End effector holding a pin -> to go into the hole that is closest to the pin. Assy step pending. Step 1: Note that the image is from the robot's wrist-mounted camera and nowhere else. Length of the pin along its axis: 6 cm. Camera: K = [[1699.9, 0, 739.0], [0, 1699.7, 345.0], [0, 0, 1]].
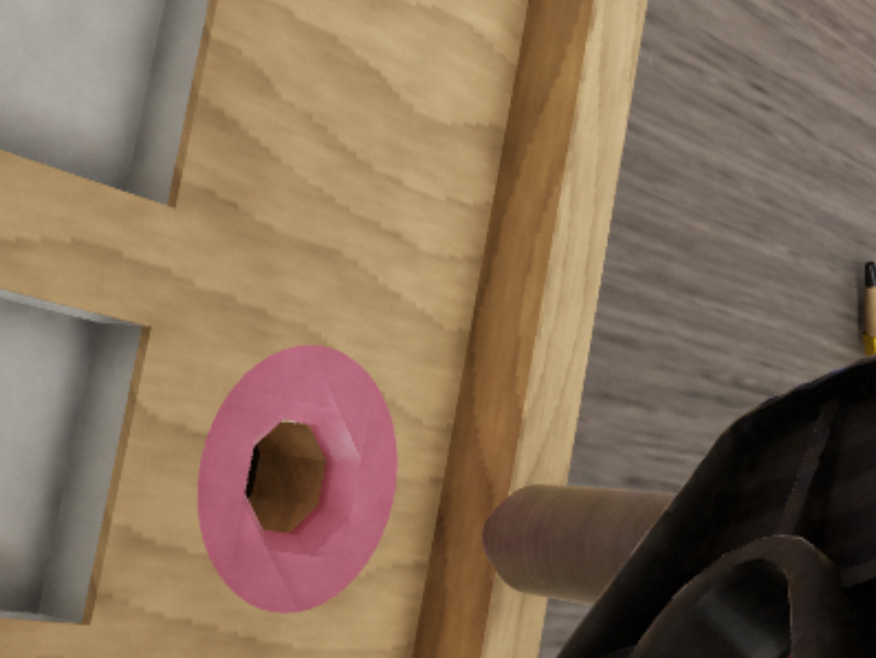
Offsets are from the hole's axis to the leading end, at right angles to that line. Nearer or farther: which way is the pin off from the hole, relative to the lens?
Nearer
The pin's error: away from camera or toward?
Toward the camera.
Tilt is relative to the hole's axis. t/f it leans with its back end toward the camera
true
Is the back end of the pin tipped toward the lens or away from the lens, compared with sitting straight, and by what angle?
Toward the lens, 23°
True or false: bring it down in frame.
False
